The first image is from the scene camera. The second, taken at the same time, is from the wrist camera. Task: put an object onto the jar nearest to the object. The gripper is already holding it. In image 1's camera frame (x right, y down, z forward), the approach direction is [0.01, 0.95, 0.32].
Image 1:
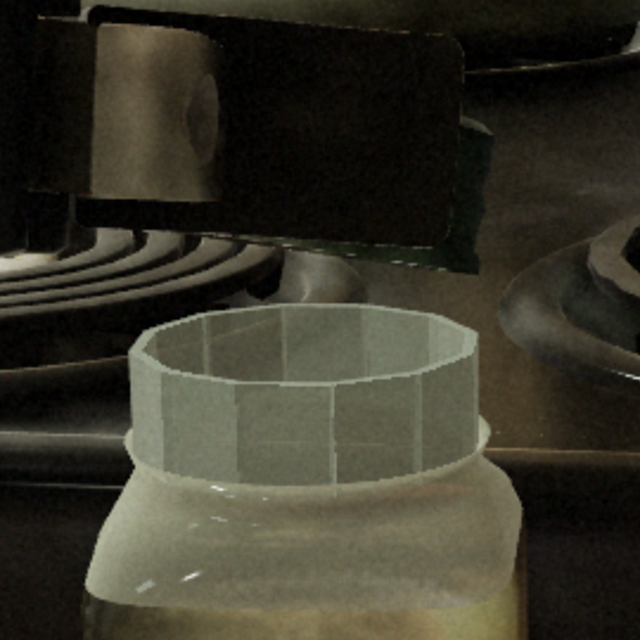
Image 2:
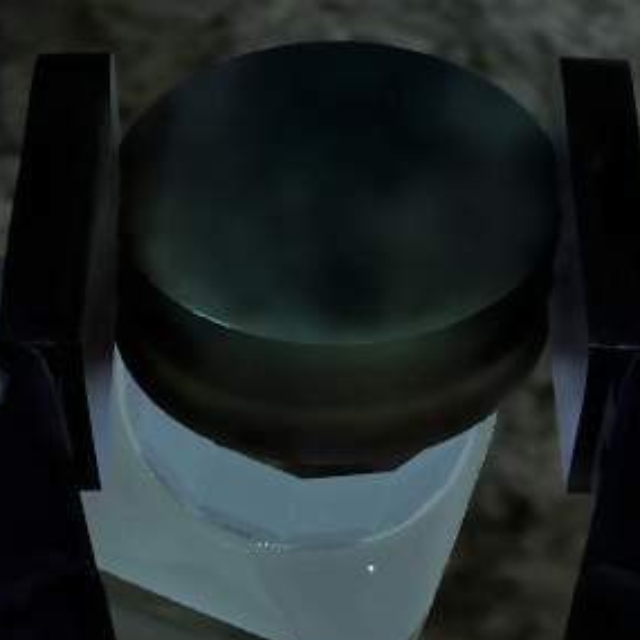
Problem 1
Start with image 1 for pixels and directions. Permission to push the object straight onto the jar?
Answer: No. Tilt the object's rear end 9.6° to the left and 11.9° toward the viewer, pivoting on its lower end. Shift the object 3.0 mm to the right. Then guide it straight on.
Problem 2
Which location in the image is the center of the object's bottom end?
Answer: [275, 247]
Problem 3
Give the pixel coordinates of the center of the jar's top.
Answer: [305, 341]
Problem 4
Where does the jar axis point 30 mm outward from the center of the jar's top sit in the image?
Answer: [298, 70]
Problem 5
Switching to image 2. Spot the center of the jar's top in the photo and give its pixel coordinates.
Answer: [316, 327]
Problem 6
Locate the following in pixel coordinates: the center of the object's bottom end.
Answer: [332, 293]
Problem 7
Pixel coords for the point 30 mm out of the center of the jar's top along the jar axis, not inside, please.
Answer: [371, 154]
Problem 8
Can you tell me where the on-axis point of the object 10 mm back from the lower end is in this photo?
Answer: [333, 219]
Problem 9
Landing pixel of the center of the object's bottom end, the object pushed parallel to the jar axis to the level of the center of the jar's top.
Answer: [313, 350]
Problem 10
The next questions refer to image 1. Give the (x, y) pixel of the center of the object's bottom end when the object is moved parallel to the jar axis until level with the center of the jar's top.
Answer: [278, 343]
